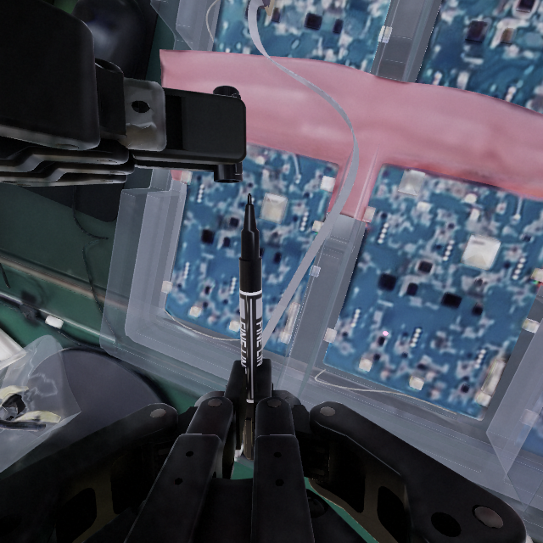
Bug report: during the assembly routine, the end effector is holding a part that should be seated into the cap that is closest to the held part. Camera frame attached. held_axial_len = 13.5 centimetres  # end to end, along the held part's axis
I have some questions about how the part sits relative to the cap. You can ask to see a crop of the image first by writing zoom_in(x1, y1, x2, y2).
zoom_in(200, 170, 300, 270)
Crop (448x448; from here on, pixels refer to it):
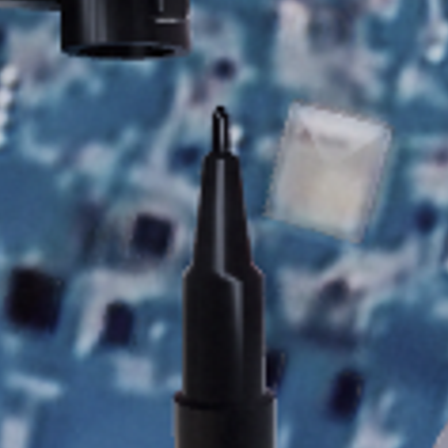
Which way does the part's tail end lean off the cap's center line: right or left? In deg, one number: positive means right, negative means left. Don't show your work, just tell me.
1
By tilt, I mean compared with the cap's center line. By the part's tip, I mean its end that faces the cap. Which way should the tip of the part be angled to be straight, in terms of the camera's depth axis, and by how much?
Away from the camera, 12°
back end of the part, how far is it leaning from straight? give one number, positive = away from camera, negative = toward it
+12°
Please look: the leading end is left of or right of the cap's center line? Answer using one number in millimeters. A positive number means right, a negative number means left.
8
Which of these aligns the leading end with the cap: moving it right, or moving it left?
Left
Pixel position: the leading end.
x=220, y=105
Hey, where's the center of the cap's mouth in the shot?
x=126, y=50
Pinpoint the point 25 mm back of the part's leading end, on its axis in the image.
x=223, y=380
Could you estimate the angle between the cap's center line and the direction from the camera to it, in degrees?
82°
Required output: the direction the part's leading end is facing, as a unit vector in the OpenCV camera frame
[0.01, -0.94, -0.33]
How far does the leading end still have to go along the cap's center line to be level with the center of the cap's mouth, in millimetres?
4 mm
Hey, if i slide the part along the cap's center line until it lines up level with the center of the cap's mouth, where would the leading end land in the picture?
x=220, y=56
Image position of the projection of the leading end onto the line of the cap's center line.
x=127, y=100
